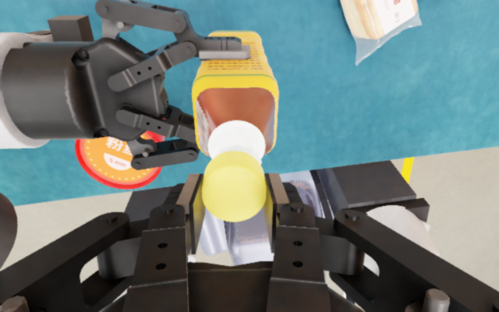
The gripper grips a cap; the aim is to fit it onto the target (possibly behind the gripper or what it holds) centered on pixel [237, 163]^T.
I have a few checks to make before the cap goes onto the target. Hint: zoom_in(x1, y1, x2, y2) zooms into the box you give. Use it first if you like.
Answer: zoom_in(180, 120, 280, 220)
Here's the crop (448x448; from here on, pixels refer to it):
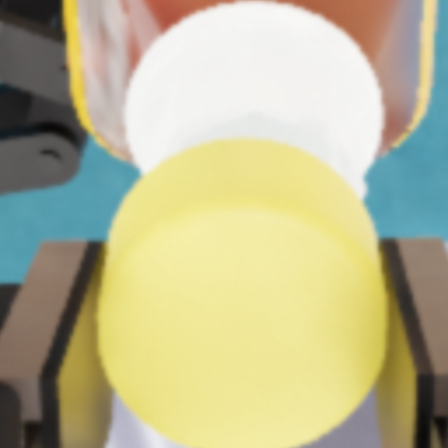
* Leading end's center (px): (242, 263)
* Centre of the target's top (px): (256, 194)
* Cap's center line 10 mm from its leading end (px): (243, 303)
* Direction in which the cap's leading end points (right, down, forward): [-0.05, -0.37, 0.93]
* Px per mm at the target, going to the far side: 7.1
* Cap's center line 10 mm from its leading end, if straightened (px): (243, 317)
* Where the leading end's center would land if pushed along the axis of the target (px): (242, 223)
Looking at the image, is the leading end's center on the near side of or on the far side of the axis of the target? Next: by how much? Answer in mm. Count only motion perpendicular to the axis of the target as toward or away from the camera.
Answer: 4 mm to the far side
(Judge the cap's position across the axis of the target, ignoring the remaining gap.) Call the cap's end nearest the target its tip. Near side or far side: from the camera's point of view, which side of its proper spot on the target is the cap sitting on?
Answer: Far side
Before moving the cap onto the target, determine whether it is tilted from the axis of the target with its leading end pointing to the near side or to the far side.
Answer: Far side
